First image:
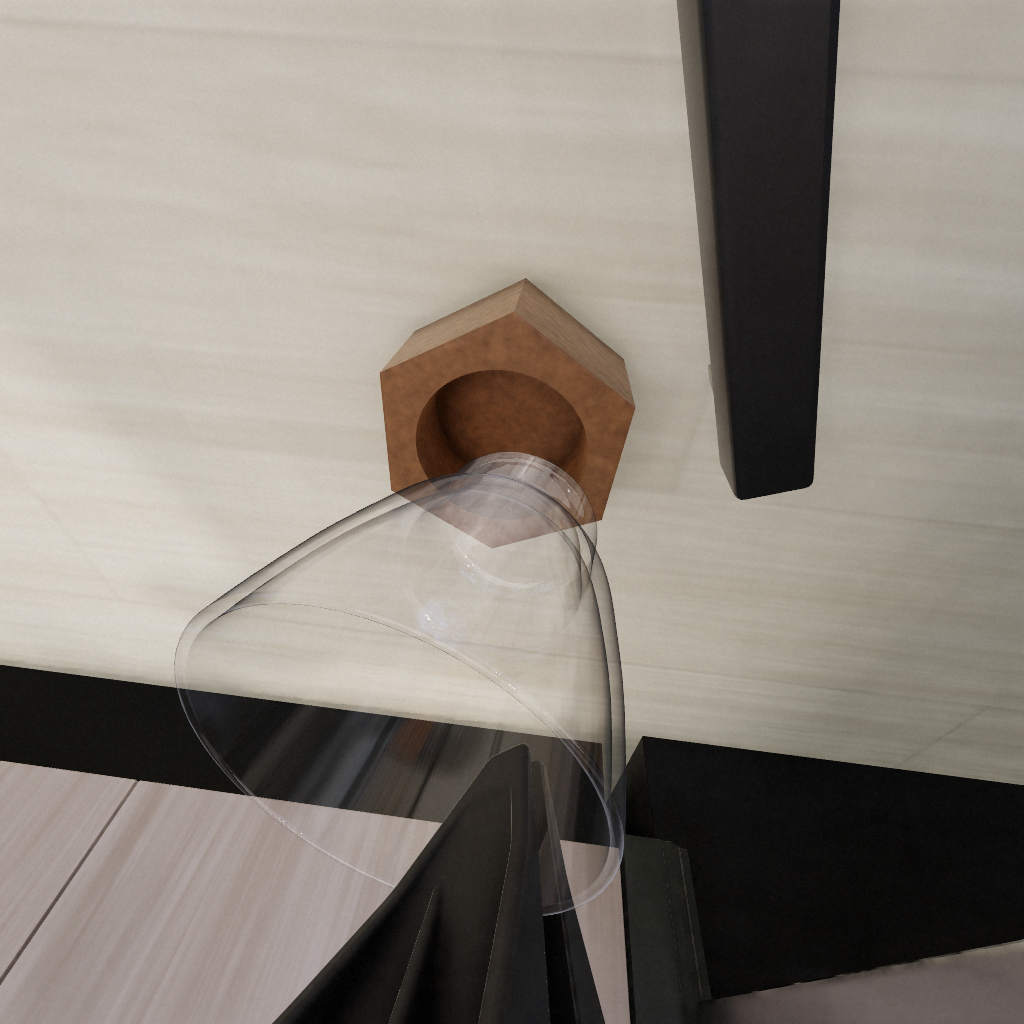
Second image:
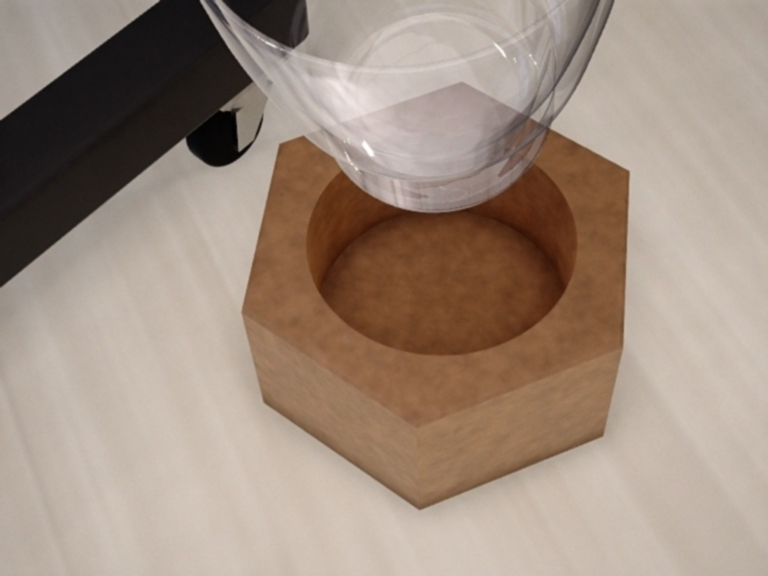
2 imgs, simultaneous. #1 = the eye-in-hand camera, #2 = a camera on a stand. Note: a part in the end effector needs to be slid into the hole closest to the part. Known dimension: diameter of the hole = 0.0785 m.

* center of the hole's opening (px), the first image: [500, 453]
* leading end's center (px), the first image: [517, 524]
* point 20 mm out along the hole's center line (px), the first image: [494, 479]
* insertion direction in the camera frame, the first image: [0.10, -0.63, 0.77]
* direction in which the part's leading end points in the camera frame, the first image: [0.27, -0.47, 0.84]
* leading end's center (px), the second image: [437, 109]
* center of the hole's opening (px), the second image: [441, 238]
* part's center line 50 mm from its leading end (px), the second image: [422, 9]
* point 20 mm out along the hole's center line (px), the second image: [441, 196]
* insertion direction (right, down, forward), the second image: [0.04, 0.55, 0.84]
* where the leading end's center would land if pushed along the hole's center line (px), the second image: [438, 202]
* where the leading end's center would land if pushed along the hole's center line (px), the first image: [526, 465]
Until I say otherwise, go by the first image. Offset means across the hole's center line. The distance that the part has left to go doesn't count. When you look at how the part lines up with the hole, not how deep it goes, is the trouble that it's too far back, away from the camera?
Yes
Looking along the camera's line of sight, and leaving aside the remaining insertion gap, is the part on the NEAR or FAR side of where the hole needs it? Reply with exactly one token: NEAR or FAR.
FAR
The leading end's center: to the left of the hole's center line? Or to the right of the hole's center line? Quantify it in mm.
right, 12.5 mm
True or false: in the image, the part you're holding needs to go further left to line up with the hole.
True
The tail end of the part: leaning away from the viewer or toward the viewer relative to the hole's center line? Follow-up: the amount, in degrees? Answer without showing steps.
toward, 9°
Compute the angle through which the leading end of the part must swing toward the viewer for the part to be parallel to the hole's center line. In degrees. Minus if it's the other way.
9
